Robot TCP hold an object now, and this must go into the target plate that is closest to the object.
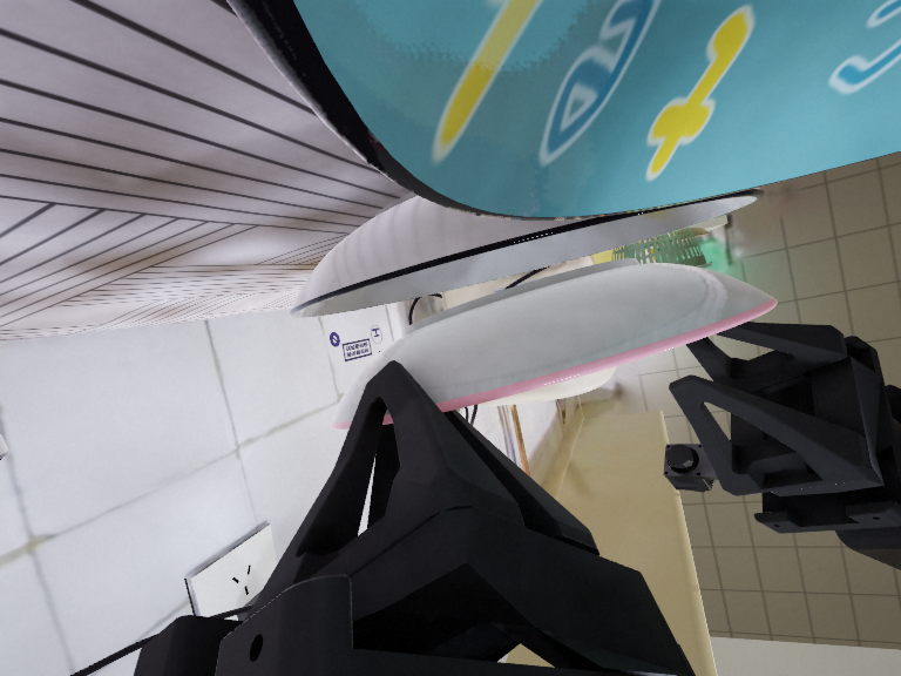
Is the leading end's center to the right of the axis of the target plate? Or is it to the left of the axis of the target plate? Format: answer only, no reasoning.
left
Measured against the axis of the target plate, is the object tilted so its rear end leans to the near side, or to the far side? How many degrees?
6° to the near side
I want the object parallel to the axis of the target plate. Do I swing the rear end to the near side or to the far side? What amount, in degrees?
6° to the far side
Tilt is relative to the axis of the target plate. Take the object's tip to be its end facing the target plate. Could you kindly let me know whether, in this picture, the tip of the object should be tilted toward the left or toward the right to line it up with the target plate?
The tip should be tilted toward the right.
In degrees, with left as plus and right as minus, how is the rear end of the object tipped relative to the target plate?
-4°
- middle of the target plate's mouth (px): [509, 267]
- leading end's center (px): [514, 299]
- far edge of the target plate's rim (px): [510, 275]
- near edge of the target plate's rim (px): [505, 246]
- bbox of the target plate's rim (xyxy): [297, 197, 755, 315]
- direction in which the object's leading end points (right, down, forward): [-0.28, -0.96, 0.04]
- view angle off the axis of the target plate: 87°
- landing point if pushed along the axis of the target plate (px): [507, 268]
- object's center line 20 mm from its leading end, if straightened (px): [523, 339]
